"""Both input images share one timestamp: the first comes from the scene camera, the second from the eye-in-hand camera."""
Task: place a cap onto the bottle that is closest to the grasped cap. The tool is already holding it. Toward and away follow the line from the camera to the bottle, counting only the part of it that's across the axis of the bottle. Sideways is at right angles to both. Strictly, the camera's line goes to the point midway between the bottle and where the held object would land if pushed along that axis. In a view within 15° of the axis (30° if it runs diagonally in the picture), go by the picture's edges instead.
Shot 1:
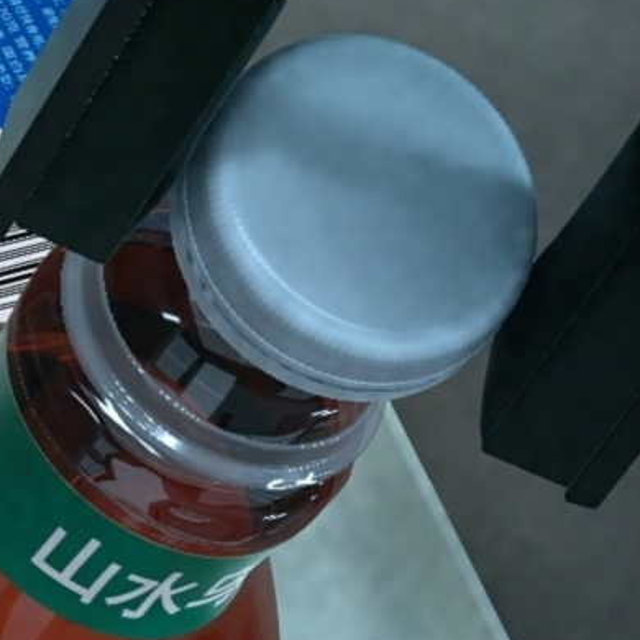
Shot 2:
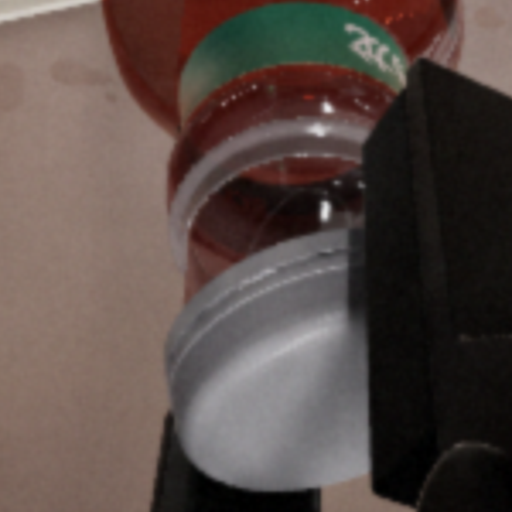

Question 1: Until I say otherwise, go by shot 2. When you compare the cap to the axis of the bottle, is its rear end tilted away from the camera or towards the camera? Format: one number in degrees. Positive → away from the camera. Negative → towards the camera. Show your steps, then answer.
If it were straight, the cap would be seen about 48° from end-on
It's seen about 59° from end-on
Its rear end leans 59 - 48 = 11° away from the camera, so its leading end points towards the camera
Final answer: 11
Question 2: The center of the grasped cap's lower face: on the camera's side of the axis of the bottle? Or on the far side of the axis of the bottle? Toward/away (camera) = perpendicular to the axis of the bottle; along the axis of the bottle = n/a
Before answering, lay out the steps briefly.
Shot 2: leading end at (316, 327), bottle at (310, 304)
Shot 1: leading end at (340, 232), bottle at (284, 262)
Let g be the gap along the axis, d the offset away from shot 2's camera, and s the offset to the right in shot 2
s ≈ 0.5 mm
In shot 2 it looks 2.9 mm out along the axis: 0.73 g + 0.68 d = 2.9
In shot 1 it looks 6.5 mm out along the axis: 0.7 g - 0.54 d - 0.46 s = 6.5
Solving: g = 7.1 mm, d = -3.3 mm
Final answer: camera's side
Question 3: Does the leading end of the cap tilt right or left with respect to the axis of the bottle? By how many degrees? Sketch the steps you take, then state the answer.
Leading end at (316, 327)
10 mm back along its center line: (335, 398)
If it were straight, that would be at (321, 392)
The difference has a component of 14.5 px right
At about 8.14 px/mm, that's 14.5 / 8.14 = 1.8 mm
Its rear end leans asin(1.8 / 10) = 10° that way, so its leading end points left
Final answer: 10 deg left
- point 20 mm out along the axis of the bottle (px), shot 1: (368, 162)
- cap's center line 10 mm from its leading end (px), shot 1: (372, 197)
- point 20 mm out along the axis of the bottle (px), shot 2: (319, 432)
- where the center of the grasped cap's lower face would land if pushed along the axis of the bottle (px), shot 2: (313, 287)
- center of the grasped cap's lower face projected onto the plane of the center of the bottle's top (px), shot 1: (310, 266)
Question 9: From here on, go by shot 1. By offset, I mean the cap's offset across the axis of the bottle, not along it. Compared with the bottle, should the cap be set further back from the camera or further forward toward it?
Further forward
